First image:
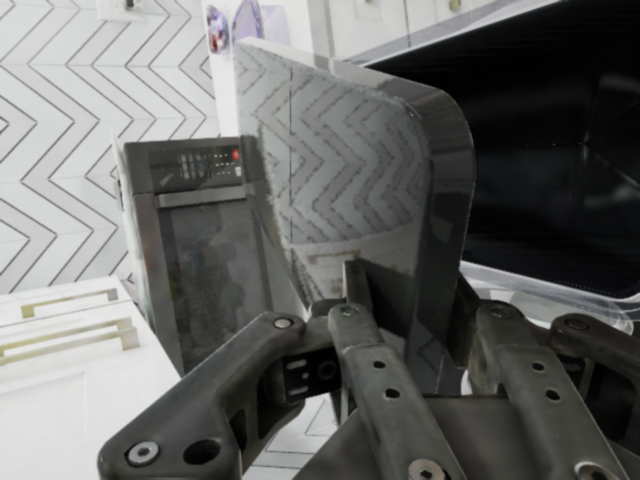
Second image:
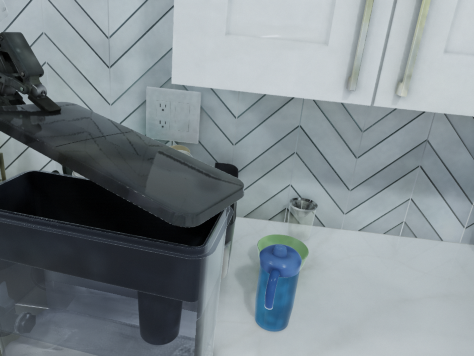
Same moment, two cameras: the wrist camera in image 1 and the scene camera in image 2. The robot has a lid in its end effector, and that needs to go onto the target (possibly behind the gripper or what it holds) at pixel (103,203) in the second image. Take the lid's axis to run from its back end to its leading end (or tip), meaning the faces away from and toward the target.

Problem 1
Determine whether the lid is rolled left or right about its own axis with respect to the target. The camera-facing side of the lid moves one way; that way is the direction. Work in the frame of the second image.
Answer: Left
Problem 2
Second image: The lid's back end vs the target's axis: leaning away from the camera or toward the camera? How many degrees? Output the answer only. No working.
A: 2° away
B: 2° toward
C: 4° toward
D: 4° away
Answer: C
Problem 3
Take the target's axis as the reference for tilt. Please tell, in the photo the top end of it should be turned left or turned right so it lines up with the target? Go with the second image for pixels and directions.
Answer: left
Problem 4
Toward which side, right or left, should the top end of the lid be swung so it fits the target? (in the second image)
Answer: left
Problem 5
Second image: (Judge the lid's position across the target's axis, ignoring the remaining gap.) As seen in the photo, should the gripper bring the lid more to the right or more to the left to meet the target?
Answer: It should bring it more to the left.
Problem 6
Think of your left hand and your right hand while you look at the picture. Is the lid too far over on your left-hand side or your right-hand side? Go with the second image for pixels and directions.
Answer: It's too far over on the right-hand side.
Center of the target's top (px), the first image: (398, 154)
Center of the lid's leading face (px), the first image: (302, 173)
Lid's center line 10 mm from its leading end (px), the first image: (285, 174)
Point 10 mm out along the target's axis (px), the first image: (385, 155)
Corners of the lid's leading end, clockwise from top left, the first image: (245, 34), (492, 101), (423, 472), (254, 190)
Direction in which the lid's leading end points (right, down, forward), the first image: [0.94, -0.14, 0.30]
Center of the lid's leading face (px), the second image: (114, 155)
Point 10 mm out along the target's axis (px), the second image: (103, 195)
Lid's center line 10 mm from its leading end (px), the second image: (115, 147)
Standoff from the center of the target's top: 60.9 mm
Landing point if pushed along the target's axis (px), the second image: (115, 203)
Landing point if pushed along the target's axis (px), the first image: (386, 164)
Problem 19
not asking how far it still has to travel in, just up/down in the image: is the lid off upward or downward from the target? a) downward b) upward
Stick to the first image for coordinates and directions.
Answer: a
